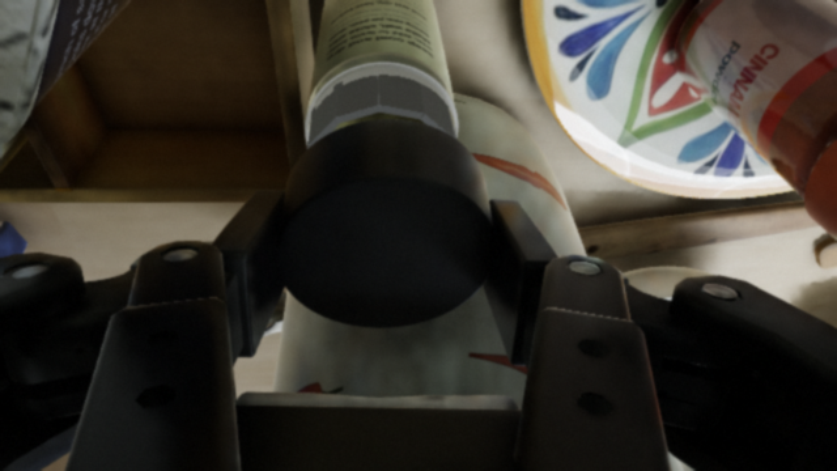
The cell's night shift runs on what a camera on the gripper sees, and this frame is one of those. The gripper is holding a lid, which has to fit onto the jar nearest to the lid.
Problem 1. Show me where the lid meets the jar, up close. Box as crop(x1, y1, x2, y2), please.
crop(210, 50, 500, 340)
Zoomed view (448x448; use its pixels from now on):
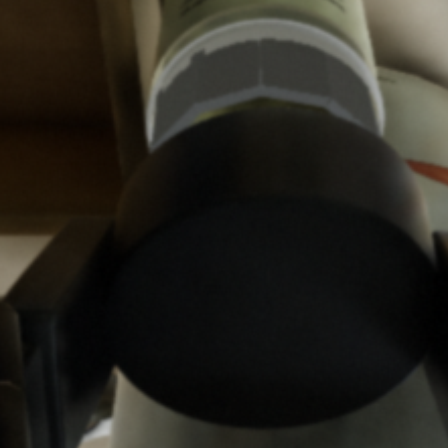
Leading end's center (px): (272, 239)
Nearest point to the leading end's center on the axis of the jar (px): (271, 259)
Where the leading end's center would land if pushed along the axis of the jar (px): (270, 175)
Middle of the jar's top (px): (269, 195)
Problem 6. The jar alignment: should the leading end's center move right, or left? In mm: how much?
0 mm
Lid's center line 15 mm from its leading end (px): (274, 307)
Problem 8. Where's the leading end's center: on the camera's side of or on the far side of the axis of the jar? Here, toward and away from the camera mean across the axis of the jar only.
Camera's side
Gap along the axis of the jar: 17 mm
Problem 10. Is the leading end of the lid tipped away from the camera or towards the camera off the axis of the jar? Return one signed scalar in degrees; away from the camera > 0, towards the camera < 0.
0
